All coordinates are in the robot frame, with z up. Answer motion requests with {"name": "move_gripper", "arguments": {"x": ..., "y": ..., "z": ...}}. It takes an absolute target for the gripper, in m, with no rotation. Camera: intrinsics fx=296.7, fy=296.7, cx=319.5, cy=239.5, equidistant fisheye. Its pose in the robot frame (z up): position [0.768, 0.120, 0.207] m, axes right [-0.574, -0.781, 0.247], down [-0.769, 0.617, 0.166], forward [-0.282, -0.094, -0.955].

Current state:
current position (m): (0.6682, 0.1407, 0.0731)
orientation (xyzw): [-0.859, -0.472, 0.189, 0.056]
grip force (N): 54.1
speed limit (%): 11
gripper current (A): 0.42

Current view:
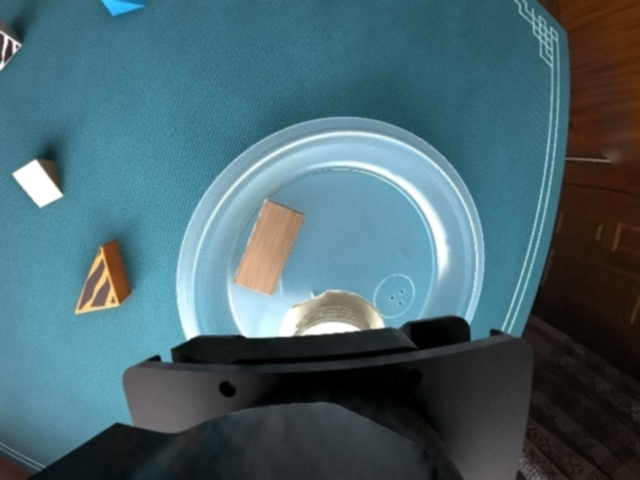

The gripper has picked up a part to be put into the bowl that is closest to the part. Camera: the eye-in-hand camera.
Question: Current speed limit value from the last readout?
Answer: 11%
